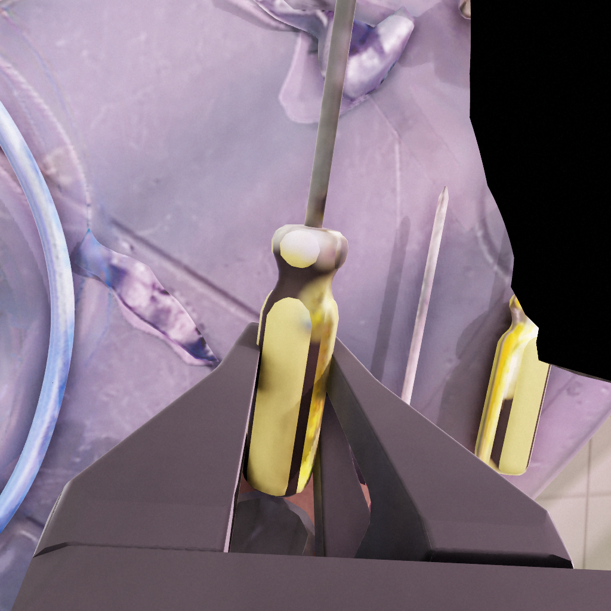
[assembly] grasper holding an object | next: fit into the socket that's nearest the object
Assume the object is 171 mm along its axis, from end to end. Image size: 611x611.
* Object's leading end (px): (275, 484)
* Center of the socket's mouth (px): (264, 533)
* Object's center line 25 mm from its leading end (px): (288, 394)
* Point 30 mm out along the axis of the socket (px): (289, 438)
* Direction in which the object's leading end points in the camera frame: [-0.14, 0.96, 0.24]
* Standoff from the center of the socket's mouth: 11.1 mm
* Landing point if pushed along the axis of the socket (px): (266, 516)
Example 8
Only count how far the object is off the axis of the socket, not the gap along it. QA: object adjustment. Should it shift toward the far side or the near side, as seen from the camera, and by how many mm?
Near side, 5.3 mm
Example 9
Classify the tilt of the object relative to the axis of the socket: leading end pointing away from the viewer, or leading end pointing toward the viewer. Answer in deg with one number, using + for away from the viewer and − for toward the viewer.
-8
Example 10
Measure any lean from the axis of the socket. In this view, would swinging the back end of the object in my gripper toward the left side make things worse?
Yes
